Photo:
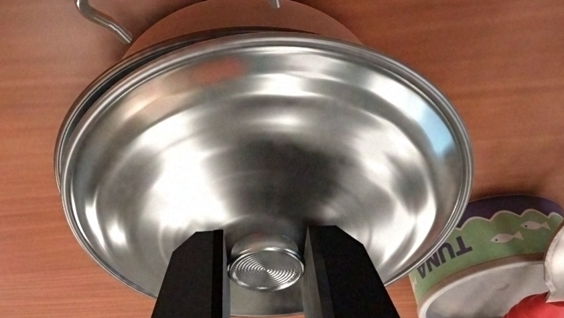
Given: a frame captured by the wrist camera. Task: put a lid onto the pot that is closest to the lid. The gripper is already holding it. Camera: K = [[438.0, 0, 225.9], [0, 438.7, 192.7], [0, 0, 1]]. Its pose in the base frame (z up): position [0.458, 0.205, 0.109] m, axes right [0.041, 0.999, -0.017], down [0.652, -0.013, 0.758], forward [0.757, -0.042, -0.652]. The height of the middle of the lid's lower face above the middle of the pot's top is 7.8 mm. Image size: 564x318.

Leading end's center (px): (261, 213)
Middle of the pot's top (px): (246, 202)
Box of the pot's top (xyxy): [52, 30, 444, 291]
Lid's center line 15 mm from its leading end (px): (265, 263)
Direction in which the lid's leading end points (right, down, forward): [0.00, -0.72, 0.69]
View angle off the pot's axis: 51°
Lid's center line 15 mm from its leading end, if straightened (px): (264, 265)
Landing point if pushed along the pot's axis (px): (260, 189)
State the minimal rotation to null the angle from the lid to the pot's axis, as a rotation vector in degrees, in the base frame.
[1, 3, 0]
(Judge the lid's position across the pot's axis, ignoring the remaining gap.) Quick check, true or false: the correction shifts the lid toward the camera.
False
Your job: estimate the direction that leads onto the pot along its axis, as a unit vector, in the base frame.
[0.00, 0.00, -1.00]
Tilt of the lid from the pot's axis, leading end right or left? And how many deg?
Left, 1°
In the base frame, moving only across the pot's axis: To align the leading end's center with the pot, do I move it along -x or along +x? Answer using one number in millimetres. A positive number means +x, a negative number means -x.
5.5
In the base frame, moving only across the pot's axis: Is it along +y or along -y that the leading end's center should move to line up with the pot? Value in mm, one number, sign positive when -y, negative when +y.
3.8
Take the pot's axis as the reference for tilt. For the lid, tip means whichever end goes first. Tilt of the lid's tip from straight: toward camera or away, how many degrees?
Away, 3°
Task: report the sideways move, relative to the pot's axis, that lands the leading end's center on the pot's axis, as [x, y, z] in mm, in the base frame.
[5.5, -3.8, 0.0]
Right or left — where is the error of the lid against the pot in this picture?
Right
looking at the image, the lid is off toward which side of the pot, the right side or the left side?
the right side
